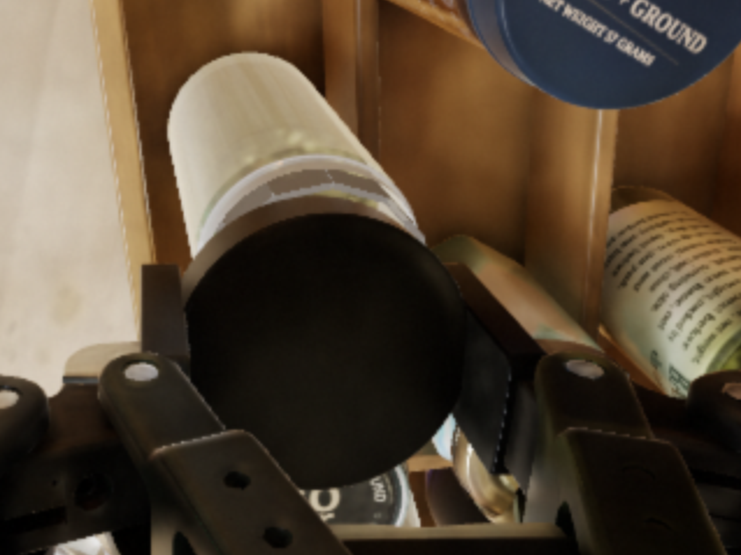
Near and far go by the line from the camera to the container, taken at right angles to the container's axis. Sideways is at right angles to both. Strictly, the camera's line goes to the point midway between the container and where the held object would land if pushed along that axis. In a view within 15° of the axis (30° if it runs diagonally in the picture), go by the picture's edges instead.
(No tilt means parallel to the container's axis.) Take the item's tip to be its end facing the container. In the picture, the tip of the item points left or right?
left
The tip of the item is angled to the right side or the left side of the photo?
It is angled to the left side.
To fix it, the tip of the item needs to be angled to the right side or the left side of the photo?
It needs to be angled to the right side.
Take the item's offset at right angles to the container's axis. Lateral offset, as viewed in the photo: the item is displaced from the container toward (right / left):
Left
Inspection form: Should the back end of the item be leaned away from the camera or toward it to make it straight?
The back end should be leaned 8° away from the camera.
